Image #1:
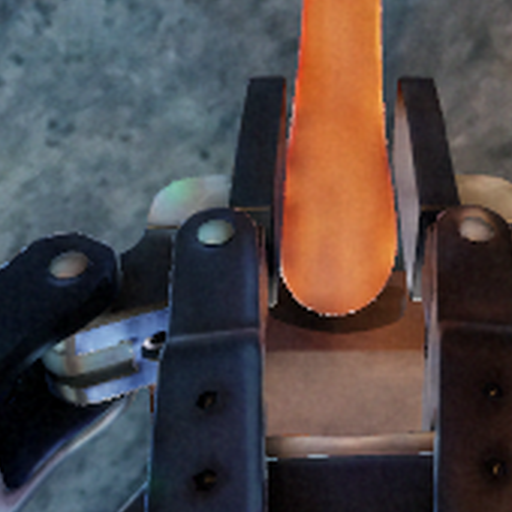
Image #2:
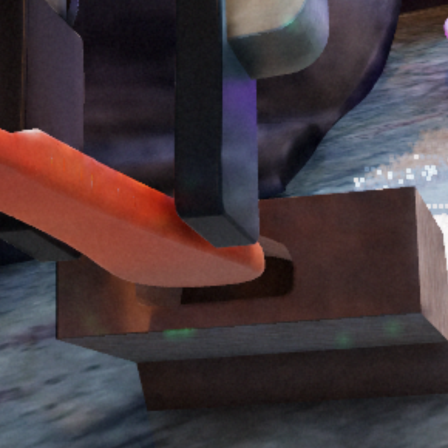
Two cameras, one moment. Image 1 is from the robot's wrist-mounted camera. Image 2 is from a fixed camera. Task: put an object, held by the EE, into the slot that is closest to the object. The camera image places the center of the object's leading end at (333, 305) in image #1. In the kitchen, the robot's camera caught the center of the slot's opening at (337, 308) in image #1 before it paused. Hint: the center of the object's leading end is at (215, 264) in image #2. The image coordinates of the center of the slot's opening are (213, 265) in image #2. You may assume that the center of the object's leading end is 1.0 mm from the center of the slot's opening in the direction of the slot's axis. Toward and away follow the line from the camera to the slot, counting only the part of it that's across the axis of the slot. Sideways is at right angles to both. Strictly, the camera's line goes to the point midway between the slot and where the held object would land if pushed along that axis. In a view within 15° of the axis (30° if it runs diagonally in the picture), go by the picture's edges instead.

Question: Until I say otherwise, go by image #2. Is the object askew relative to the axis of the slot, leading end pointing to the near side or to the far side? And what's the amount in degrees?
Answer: 2° to the far side

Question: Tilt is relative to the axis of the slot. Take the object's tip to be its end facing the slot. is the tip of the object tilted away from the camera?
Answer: yes

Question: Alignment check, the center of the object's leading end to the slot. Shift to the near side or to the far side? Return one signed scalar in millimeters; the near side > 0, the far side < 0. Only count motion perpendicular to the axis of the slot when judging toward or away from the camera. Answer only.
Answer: -1

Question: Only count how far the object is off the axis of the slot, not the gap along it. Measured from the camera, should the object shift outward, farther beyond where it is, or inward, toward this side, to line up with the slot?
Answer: Outward

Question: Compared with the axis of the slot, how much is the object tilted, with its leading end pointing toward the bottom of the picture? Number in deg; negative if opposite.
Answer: -2

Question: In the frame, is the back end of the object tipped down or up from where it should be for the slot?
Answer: down
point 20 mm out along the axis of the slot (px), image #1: (342, 238)
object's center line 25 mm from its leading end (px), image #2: (169, 243)
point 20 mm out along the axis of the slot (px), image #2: (175, 242)
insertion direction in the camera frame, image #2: [0.19, 0.16, 0.97]
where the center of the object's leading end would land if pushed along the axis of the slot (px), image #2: (217, 265)
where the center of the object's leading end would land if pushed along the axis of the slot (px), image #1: (333, 308)
